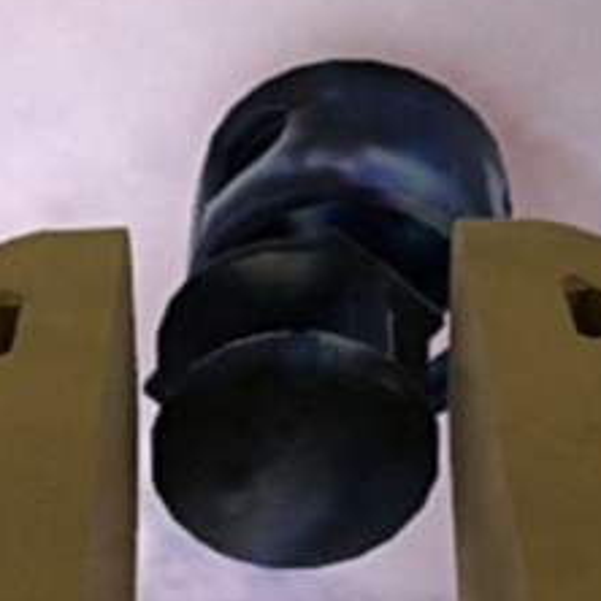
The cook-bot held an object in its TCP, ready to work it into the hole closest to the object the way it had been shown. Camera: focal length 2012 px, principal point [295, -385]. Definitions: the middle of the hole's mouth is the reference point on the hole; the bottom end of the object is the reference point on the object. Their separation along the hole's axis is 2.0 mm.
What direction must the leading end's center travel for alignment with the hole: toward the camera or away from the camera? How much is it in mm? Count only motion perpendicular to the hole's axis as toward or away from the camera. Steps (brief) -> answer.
Leading end at [292, 344], hole at [348, 315]
Gap along the axis ≈ 2.0 mm
Pushed straight in, it lands at [295, 313]
Its miss has a component of 2.7 px away from the camera
Scale that way ≈ 15.76 px/mm
Offset = 2.7 / 15.76 = 0.2 mm
Answer: Toward, 0.2 mm
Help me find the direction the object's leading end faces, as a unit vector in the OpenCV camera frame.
[-0.02, -0.39, 0.92]
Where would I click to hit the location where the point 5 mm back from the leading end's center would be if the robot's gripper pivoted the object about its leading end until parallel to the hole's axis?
[286, 424]
